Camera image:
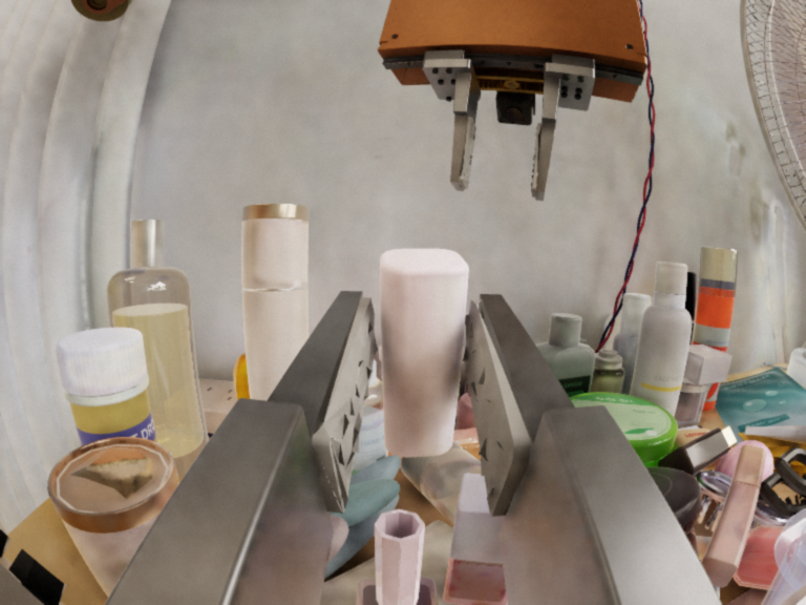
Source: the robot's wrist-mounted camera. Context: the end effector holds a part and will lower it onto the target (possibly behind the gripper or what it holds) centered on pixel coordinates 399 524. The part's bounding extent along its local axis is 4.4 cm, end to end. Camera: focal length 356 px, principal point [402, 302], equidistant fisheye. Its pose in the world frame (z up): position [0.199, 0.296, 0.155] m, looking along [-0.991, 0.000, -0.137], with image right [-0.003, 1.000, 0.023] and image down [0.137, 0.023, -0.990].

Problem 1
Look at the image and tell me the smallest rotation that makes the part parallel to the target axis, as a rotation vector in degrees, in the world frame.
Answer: [-1, -14, 0]

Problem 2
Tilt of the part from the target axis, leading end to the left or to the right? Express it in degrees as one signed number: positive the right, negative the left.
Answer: 1

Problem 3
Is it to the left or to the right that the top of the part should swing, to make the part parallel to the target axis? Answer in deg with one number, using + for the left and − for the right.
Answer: -1

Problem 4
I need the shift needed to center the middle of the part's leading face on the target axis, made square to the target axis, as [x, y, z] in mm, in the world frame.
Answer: [-0.3, -3.7, 0.0]

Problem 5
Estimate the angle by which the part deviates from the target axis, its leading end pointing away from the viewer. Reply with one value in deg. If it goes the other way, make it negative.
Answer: 14

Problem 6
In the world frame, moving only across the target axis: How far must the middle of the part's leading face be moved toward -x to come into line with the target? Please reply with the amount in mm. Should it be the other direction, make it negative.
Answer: 0.3

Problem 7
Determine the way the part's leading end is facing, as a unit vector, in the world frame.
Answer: [-0.24, 0.02, -0.97]

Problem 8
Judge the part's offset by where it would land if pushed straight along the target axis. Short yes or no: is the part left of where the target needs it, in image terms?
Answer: No

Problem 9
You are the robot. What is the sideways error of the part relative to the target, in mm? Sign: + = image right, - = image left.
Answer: +3.7 mm

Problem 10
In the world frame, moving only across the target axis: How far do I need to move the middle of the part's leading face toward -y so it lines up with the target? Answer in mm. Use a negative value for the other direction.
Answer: 3.7
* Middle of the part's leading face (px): [417, 434]
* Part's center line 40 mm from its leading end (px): [422, 274]
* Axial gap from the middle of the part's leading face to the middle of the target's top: 31.2 mm
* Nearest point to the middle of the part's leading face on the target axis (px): [402, 433]
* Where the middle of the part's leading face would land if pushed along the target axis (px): [412, 525]
